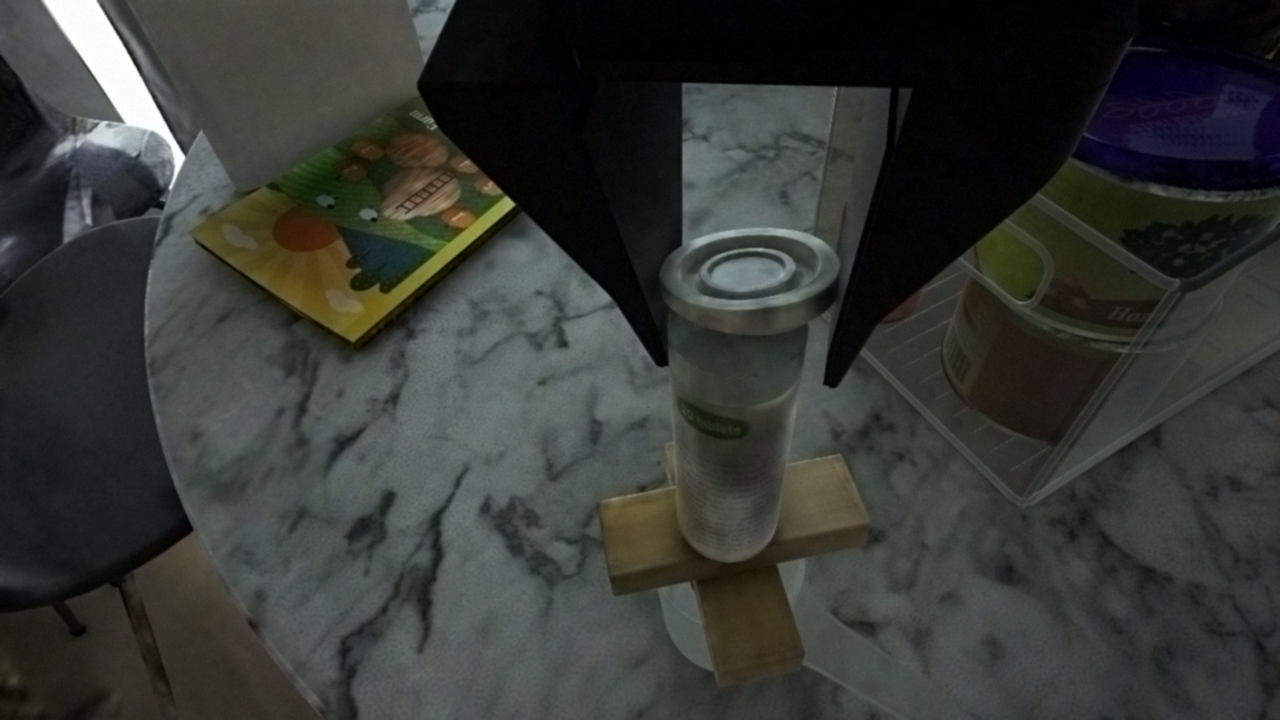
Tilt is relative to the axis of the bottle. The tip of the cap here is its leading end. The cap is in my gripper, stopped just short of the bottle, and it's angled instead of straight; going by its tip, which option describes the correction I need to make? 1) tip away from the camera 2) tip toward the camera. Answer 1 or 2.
1

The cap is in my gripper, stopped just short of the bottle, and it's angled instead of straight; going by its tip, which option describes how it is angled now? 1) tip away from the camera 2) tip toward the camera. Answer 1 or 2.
2

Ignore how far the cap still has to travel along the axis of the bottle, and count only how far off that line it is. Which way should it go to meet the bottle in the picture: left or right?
Left

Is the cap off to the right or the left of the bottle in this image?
The right

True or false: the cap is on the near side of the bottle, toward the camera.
False
